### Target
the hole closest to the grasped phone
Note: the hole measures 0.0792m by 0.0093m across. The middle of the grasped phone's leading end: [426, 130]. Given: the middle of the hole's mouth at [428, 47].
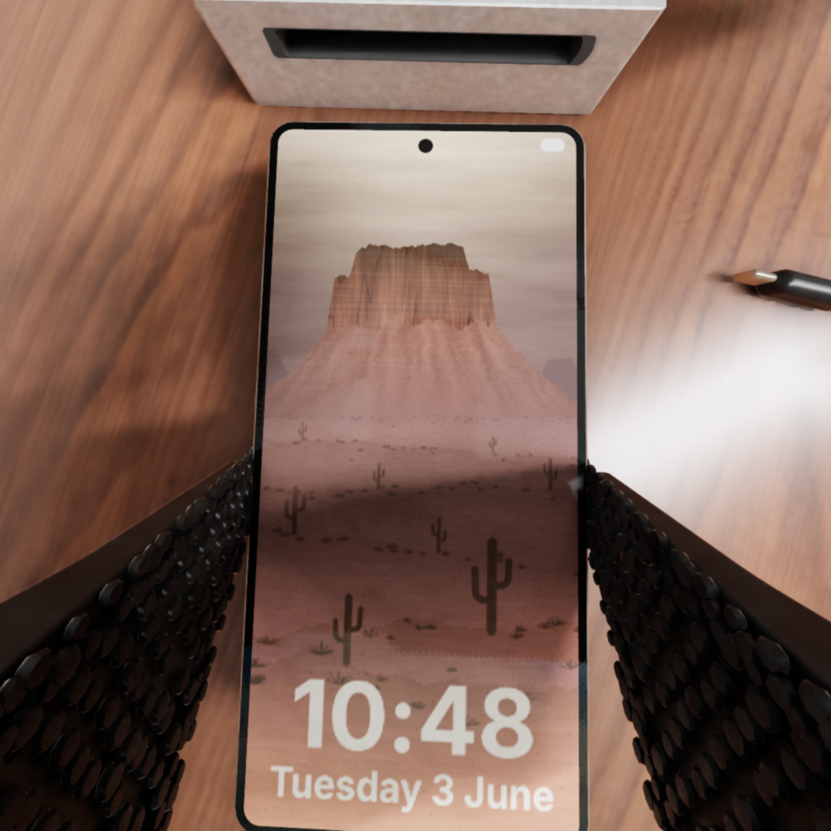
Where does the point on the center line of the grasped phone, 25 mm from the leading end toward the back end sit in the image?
[423, 226]
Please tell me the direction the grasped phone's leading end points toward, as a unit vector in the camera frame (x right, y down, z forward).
[0.03, -1.00, 0.07]
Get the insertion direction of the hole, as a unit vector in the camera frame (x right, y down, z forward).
[0.04, -1.00, 0.07]
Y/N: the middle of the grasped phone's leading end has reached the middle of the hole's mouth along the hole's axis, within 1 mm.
No
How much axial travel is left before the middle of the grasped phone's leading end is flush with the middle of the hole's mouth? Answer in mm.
24 mm
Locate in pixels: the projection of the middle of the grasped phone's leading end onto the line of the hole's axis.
[425, 135]
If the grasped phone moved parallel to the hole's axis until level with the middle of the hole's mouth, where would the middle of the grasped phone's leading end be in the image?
[430, 40]
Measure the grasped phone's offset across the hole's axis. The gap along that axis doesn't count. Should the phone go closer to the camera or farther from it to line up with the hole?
Farther
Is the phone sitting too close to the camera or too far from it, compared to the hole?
Too close
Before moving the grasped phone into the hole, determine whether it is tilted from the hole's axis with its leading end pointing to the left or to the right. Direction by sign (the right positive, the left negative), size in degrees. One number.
-0.7
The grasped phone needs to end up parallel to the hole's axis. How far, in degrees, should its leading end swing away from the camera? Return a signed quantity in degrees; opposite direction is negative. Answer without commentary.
-0.2
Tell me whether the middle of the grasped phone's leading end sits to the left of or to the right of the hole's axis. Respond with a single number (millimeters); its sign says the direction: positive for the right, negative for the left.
0
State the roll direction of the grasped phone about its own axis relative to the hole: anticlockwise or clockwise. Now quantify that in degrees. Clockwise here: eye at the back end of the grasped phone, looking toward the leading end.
0.3° anticlockwise
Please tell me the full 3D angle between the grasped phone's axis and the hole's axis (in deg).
0.8
